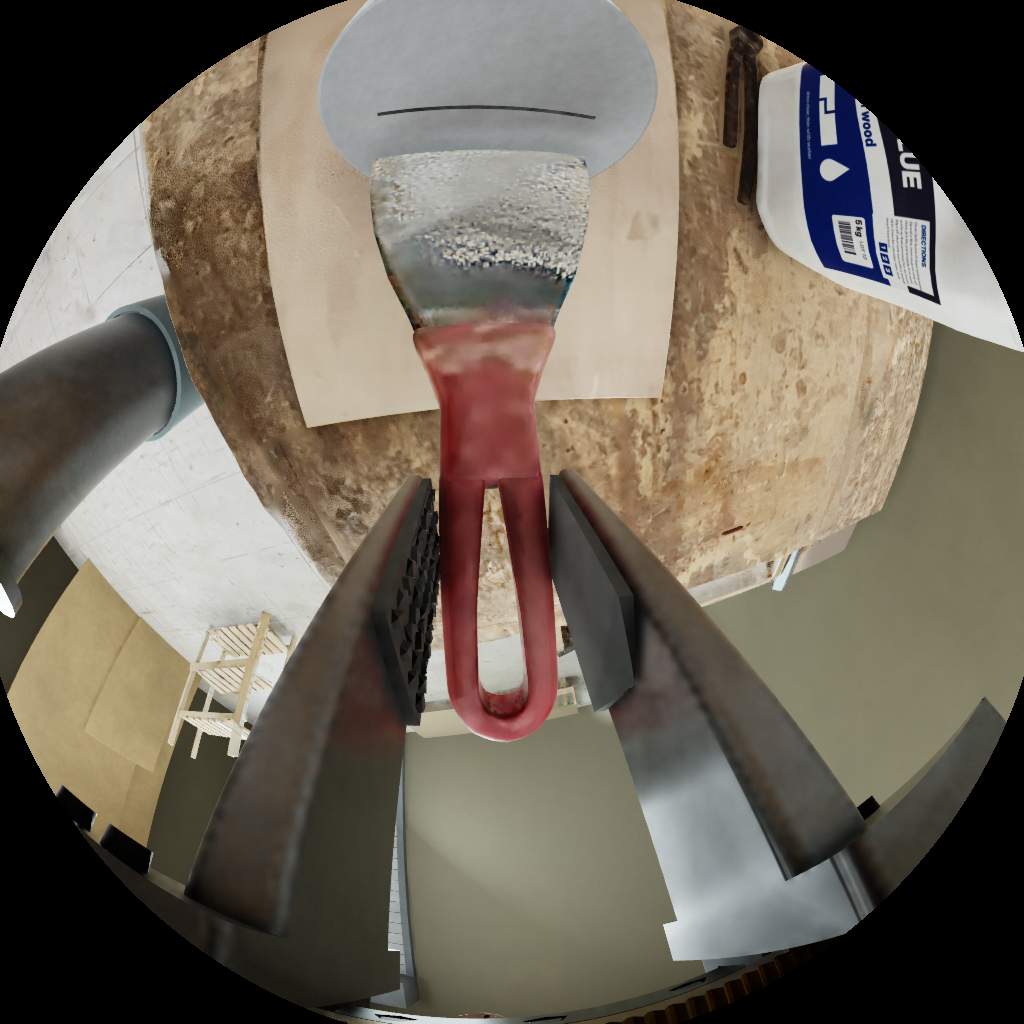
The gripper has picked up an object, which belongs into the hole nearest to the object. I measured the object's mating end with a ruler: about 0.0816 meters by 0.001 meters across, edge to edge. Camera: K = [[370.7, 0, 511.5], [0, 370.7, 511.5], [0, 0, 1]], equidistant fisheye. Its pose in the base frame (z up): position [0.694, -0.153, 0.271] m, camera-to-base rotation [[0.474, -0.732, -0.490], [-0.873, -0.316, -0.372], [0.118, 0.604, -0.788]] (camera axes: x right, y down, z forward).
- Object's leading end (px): (479, 150)
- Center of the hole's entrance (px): (488, 107)
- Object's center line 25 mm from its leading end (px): (480, 186)
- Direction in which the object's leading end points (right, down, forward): [-0.05, -1.00, 0.00]
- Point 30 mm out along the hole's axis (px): (489, 147)

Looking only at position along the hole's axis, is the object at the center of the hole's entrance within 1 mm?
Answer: No
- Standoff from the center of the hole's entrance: 13.8 mm
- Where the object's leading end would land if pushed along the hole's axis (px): (479, 132)
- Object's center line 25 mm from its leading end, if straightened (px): (480, 189)

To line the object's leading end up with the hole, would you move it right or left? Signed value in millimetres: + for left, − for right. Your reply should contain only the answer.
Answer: -3.5

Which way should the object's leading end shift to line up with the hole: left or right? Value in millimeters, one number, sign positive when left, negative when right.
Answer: -3.5

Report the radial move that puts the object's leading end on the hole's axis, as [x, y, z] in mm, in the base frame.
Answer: [8.0, 1.3, 11.7]

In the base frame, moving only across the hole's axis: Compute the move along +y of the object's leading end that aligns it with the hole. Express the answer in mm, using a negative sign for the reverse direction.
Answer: 1.3

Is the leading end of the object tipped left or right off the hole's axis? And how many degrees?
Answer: 0°

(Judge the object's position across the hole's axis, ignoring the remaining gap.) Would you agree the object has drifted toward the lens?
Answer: No

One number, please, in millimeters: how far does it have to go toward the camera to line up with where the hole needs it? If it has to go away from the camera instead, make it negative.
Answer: +13.8 mm

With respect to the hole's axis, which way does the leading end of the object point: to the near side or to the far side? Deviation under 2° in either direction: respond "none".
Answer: Far side

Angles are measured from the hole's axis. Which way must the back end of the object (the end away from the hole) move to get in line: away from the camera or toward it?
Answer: Away from the camera

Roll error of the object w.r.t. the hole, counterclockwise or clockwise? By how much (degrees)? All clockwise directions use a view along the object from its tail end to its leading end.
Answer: Counterclockwise, 1°

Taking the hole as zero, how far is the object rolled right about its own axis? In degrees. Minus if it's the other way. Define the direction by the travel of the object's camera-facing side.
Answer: -1

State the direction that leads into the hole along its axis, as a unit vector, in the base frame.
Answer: [0.74, 0.39, -0.55]
